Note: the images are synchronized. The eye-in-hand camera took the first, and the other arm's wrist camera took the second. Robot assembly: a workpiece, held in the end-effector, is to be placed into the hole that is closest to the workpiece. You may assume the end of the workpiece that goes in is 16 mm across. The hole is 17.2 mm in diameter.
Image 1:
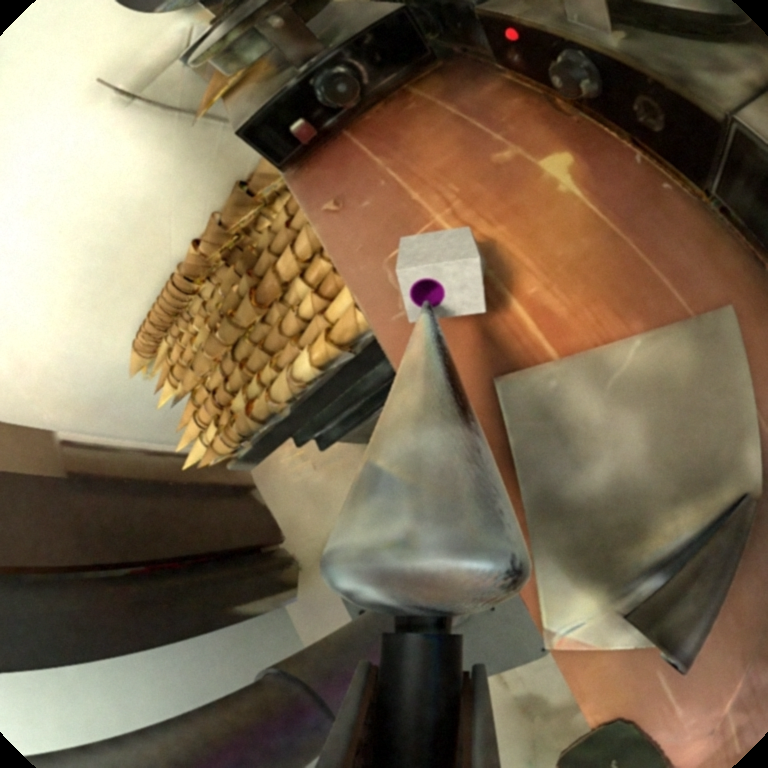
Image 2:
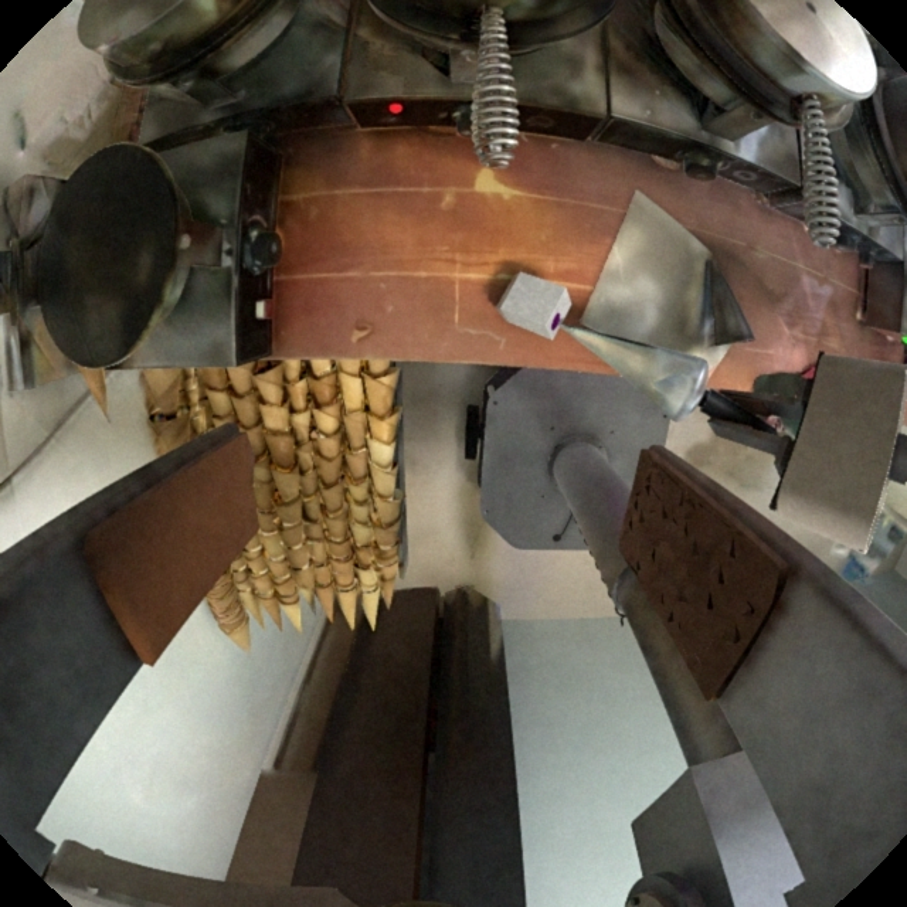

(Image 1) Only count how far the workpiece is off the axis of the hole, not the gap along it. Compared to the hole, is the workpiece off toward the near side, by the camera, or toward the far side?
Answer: Toward the far side, 2.6 mm.
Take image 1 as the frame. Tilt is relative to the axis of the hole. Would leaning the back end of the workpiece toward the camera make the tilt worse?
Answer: No
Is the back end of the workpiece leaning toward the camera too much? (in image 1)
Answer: No
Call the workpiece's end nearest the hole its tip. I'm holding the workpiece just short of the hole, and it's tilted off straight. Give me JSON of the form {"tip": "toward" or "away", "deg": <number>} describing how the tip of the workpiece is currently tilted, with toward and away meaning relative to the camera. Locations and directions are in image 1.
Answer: {"tip": "toward", "deg": 5}
